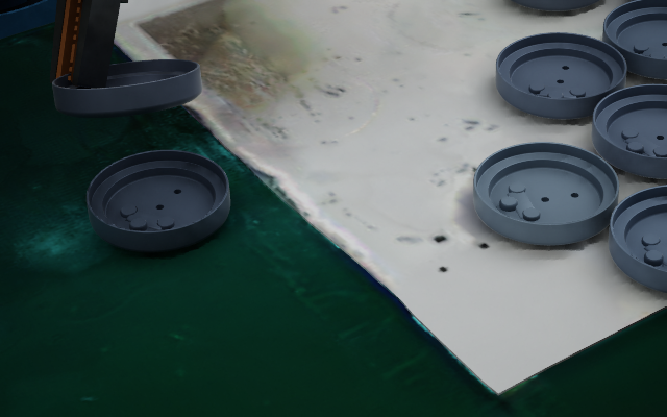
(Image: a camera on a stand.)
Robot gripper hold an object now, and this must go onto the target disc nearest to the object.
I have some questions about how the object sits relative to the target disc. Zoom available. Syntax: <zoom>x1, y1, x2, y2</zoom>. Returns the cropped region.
<zoom>10, 20, 310, 320</zoom>
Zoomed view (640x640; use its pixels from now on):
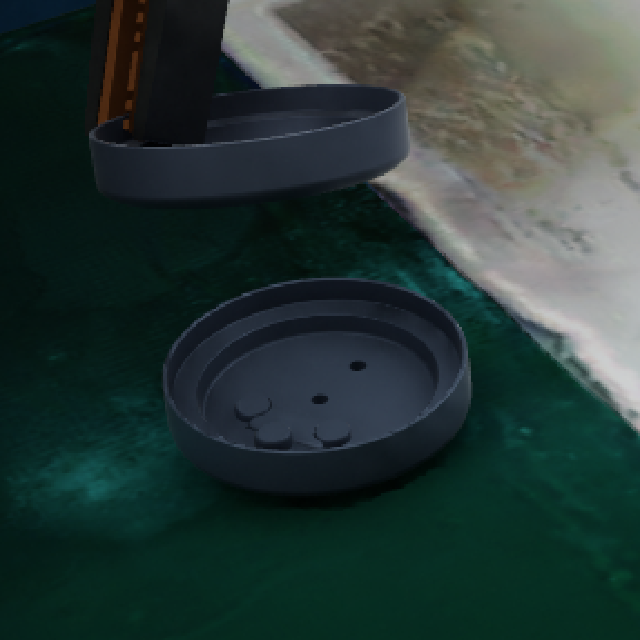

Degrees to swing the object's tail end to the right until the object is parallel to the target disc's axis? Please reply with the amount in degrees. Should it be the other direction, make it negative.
0

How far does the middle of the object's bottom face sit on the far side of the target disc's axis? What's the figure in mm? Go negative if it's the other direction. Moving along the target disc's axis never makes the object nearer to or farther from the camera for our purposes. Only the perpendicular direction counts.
7

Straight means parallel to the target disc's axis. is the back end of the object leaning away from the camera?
yes

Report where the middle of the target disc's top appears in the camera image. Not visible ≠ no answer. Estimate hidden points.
(315,361)

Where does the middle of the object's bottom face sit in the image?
(256,178)

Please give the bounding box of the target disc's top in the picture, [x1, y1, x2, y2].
[161, 276, 467, 452]

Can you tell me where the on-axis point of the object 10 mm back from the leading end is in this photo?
(249,130)

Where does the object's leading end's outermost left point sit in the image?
(102,197)

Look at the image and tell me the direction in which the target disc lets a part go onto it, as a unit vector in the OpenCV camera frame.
[0.04, 0.81, 0.59]

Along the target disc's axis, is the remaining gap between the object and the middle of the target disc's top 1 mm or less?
no

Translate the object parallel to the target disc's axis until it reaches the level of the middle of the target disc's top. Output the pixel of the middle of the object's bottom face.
(279,347)

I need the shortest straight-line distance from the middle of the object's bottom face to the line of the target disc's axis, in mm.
10 mm
